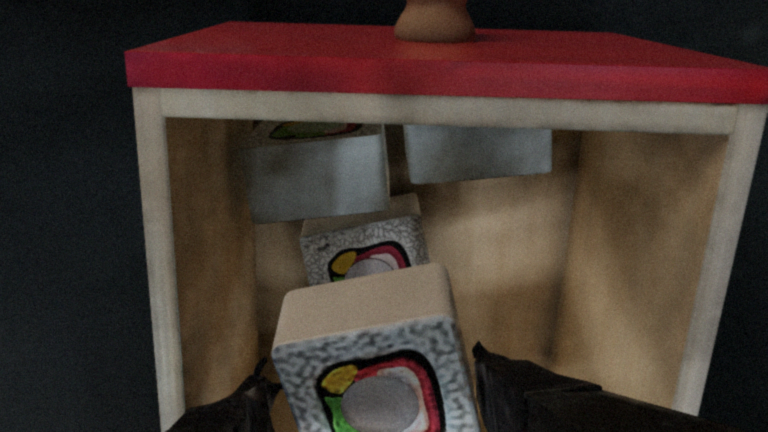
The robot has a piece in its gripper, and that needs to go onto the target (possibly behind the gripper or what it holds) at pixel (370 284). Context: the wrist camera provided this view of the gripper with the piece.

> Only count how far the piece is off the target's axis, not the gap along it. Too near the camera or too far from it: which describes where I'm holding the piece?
Too near the camera.
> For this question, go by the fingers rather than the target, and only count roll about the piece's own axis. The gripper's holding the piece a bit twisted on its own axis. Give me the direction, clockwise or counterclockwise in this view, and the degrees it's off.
Counterclockwise, 10.2°
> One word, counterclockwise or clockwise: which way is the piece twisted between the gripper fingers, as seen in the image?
counterclockwise
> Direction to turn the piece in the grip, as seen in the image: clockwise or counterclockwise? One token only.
clockwise
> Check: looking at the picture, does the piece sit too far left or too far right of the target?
Too far right
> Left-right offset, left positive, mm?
-2.6 mm
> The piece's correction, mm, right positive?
-2.6 mm
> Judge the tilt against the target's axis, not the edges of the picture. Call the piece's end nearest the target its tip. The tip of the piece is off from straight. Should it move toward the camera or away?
away
